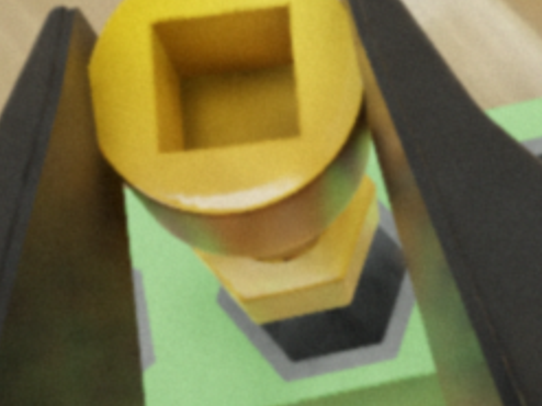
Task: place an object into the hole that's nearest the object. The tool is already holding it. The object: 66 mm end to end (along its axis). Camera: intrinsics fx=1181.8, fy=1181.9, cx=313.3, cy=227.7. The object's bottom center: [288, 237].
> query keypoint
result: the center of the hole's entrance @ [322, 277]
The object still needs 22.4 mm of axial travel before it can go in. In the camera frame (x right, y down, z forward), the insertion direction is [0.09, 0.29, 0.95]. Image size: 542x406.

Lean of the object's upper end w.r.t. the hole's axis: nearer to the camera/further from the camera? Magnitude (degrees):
2° nearer

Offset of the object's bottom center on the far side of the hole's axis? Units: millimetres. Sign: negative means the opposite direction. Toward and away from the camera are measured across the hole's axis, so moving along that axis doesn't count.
1.8

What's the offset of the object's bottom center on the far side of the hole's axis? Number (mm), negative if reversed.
1.8

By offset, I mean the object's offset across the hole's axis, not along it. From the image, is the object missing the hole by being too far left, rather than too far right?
Yes

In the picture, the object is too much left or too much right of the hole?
Too much left
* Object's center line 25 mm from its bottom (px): [269, 192]
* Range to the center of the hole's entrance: 20.5 cm
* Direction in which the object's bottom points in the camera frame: [0.08, 0.25, 0.96]
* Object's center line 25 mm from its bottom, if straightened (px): [267, 185]
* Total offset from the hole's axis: 3.5 mm
